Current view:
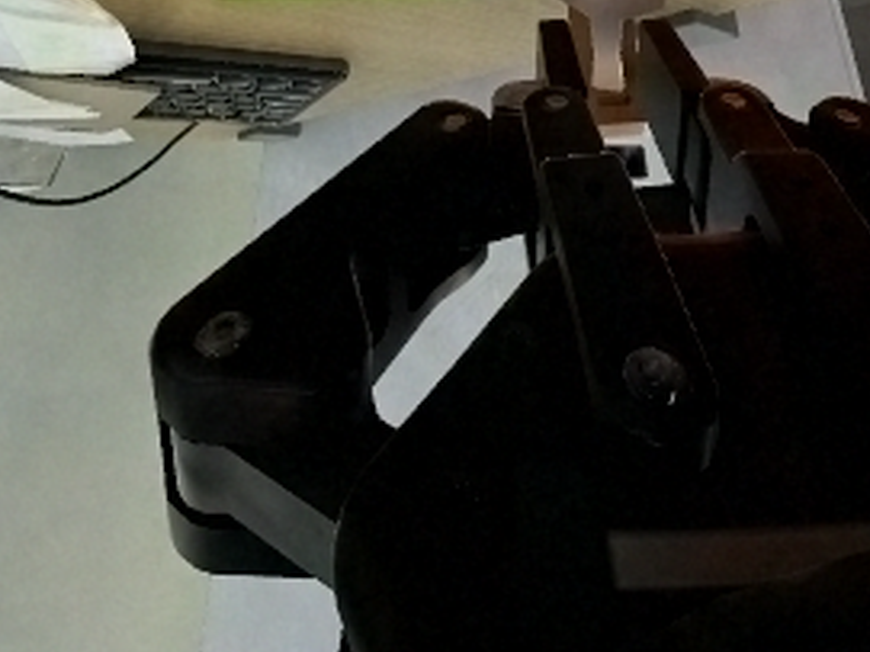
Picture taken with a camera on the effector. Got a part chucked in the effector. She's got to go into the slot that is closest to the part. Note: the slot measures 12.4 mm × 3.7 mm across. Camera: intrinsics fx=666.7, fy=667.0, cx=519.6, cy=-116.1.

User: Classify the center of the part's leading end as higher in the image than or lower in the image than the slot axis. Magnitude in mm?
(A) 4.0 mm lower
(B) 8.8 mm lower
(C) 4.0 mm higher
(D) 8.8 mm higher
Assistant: C
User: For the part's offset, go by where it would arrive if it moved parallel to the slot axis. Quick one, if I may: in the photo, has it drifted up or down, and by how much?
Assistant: Up, 4.0 mm
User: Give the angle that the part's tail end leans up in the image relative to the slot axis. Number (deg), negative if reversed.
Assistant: -1
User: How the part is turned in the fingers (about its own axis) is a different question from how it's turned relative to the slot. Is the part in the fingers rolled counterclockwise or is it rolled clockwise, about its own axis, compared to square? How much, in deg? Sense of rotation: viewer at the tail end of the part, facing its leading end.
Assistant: Clockwise, 11°
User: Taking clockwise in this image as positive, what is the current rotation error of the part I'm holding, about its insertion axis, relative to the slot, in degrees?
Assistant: +12°
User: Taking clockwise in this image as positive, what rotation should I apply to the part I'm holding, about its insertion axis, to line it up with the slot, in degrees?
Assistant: -12°
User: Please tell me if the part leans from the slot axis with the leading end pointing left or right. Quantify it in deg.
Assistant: 0°
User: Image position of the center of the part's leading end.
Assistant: [607, 85]
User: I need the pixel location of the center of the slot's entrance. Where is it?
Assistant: [613, 100]
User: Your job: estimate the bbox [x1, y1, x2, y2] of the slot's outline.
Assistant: [596, 94, 630, 106]
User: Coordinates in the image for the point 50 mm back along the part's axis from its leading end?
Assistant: [607, 59]
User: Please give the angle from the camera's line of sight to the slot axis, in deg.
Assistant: 9°
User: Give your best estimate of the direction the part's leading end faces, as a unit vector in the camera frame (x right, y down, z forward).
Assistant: [0.12, 0.43, 0.89]
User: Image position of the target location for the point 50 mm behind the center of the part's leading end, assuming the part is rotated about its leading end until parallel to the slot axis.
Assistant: [605, 55]
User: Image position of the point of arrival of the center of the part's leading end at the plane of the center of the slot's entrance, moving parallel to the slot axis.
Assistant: [607, 89]
